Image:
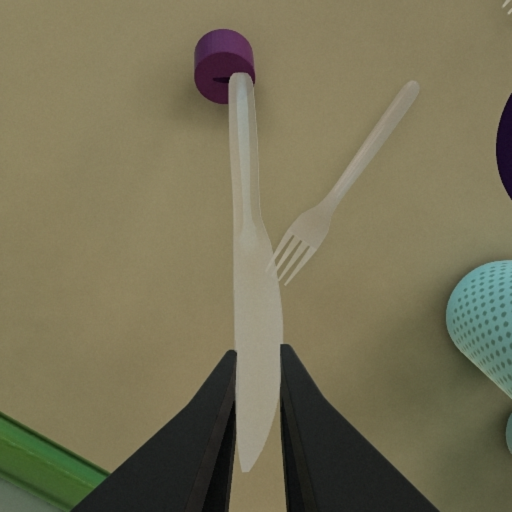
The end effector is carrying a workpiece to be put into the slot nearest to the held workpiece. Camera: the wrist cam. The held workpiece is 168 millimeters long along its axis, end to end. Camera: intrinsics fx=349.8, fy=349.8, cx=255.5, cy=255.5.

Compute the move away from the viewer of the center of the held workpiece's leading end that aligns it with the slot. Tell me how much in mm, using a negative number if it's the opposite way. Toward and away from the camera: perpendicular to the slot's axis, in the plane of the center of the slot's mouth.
6.2
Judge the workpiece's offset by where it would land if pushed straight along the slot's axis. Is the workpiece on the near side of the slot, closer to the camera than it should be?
Yes
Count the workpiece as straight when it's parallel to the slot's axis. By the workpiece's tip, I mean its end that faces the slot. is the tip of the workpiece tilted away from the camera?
yes
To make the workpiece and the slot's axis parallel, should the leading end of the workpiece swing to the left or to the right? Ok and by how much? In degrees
1° left
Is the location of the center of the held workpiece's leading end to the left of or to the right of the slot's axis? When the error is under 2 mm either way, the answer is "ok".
Right
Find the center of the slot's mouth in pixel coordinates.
[225, 80]
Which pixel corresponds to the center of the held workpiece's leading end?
[240, 72]
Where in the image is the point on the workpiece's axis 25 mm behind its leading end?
[242, 107]
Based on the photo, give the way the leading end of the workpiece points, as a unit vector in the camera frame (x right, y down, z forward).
[-0.06, -0.88, 0.47]
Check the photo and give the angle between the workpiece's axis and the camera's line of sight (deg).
34
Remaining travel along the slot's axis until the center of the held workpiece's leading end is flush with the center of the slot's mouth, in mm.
2.9 mm
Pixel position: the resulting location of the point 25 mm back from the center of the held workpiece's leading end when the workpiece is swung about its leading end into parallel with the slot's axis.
[242, 110]
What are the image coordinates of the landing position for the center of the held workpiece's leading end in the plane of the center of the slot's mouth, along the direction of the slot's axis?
[239, 68]
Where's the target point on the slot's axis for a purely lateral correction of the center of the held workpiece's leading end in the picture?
[225, 84]
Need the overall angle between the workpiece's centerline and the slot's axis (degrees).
4
